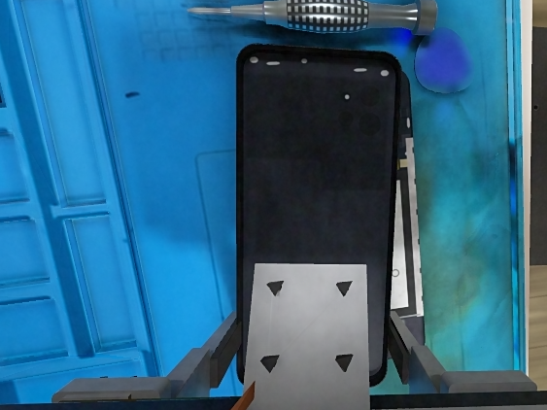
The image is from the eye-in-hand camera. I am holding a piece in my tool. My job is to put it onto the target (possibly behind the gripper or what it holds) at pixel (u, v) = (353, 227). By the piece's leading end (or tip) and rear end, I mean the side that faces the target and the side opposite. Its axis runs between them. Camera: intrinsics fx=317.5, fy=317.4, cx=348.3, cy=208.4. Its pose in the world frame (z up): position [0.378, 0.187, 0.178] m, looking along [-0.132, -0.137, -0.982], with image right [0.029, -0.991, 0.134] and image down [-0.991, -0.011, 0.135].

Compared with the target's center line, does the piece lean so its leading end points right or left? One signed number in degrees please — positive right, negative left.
4
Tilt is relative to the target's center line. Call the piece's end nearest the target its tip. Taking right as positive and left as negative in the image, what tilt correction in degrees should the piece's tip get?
-4°
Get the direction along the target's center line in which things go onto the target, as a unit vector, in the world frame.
[0.00, 0.00, -1.00]
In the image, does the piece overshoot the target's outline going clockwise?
Yes.
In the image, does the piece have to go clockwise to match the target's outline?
No.
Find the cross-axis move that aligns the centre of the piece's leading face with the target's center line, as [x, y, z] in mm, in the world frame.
[-3.3, -20.0, 0.0]
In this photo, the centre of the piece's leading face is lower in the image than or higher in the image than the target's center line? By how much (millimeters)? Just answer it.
Higher, 4 mm
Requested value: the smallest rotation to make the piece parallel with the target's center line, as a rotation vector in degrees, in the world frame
[4, -2, 0]
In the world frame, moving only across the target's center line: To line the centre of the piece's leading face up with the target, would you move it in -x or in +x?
-x
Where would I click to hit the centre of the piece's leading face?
(317, 224)
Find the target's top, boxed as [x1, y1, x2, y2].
[264, 65, 427, 375]
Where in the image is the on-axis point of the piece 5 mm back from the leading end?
(317, 226)
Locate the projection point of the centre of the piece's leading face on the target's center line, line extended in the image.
(356, 231)
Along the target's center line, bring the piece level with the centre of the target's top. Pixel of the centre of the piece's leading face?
(316, 221)
